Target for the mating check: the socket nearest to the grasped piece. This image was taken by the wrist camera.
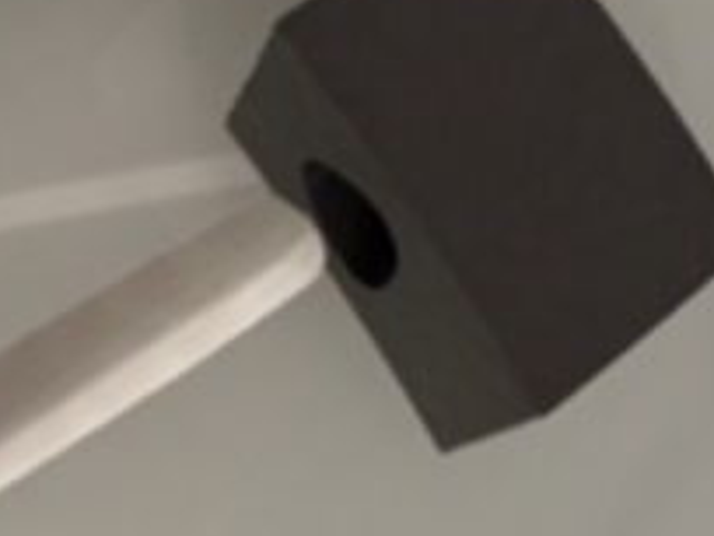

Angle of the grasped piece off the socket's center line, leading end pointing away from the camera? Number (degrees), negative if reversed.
10

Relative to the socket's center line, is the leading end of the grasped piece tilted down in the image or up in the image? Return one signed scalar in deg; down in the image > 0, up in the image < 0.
1

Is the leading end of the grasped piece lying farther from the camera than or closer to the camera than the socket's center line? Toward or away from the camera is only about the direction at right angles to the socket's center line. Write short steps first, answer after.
Leading end at [294, 236], socket at [350, 226]
Gap along the axis ≈ 10.9 mm
Pushed straight in, it lands at [356, 192]
Its miss has a component of 23.1 px closer to the camera
Scale that way ≈ 3.2 px/mm
Offset = 23.1 / 3.2 = 7.2 mm
=> Closer

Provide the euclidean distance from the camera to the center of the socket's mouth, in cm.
18.3 cm

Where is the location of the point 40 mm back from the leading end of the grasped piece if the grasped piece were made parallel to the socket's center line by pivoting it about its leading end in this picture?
[37, 409]
